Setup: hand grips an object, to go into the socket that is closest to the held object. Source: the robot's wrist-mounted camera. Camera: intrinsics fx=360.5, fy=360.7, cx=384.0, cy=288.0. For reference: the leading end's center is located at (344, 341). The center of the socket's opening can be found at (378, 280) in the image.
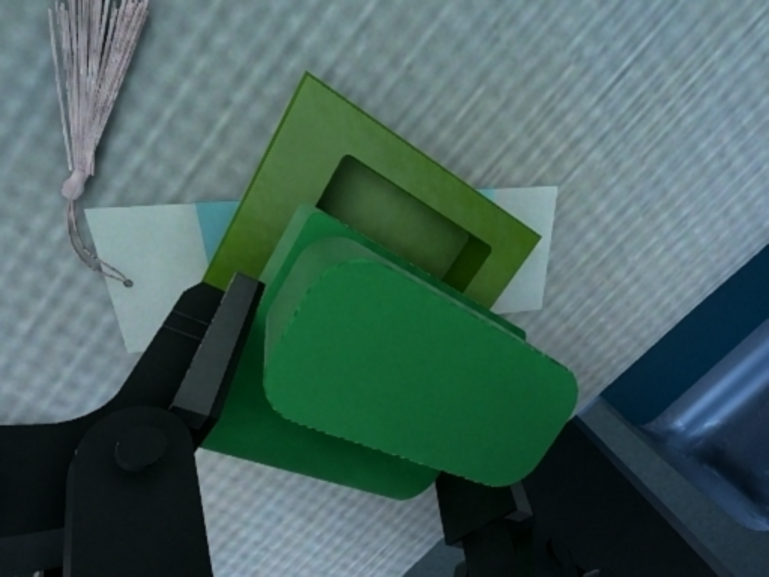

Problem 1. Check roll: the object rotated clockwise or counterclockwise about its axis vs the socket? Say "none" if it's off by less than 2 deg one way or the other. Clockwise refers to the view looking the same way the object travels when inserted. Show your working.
Across its leading end, its midline runs from (295, 424) to (395, 254)
Matched to the socket, that would run from (297, 424) to (394, 253)
So it's rolled about 1° clockwise
Final answer: none
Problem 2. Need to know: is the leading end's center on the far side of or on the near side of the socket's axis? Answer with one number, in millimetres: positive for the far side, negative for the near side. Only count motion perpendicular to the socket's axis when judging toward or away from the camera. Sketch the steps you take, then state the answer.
Leading end at (344, 341), socket at (378, 280)
Gap along the axis ≈ 25.7 mm
Pushed straight in, it lands at (340, 309)
Its miss has a component of 17.9 px to the far side
Scale that way ≈ 2.44 px/mm
Offset = 17.9 / 2.44 = 7.3 mm
Final answer: 7.3
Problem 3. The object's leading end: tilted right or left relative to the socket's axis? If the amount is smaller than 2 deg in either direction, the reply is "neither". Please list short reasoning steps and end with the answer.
Leading end at (344, 341)
50 mm back along its center line: (392, 450)
If it were straight, that would be at (360, 470)
The difference has a component of 36.3 px right
At about 5.34 px/mm, that's 36.3 / 5.34 = 6.8 mm
Its rear end leans asin(6.8 / 50) = 8° that way, so its leading end points left
Final answer: left
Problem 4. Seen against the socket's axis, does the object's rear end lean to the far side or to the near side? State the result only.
near side
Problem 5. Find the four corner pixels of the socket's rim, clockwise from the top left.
(345, 151), (494, 248), (403, 379), (256, 314)
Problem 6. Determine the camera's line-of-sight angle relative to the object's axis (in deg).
27
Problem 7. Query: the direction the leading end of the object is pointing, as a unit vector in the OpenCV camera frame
[-0.29, -0.27, 0.92]
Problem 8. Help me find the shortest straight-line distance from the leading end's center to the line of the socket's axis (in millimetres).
18.3
